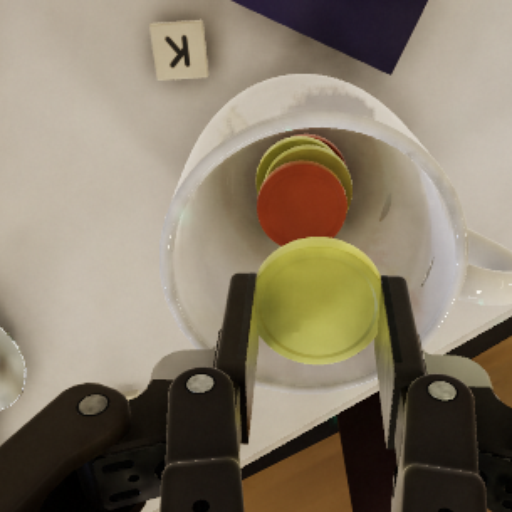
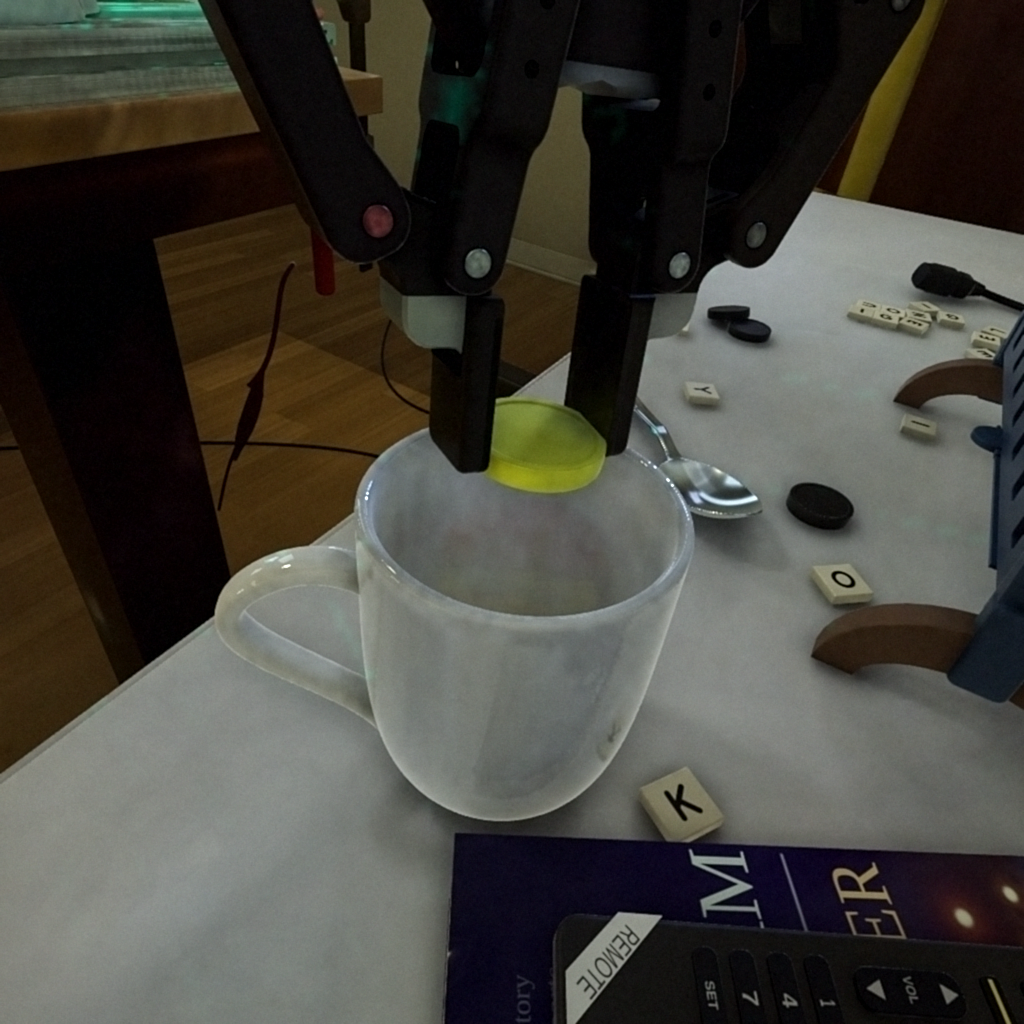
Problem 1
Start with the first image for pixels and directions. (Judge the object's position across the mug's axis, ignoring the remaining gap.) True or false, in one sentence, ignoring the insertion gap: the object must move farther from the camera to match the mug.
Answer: False, it must not move farther from the camera.
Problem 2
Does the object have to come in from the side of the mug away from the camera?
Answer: Yes
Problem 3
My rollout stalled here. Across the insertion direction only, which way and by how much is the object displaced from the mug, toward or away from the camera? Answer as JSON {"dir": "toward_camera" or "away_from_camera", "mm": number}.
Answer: {"dir": "away_from_camera", "mm": 1}
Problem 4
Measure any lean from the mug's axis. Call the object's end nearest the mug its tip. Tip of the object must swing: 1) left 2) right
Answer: 1
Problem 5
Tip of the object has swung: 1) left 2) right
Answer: 2
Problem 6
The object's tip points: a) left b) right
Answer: b
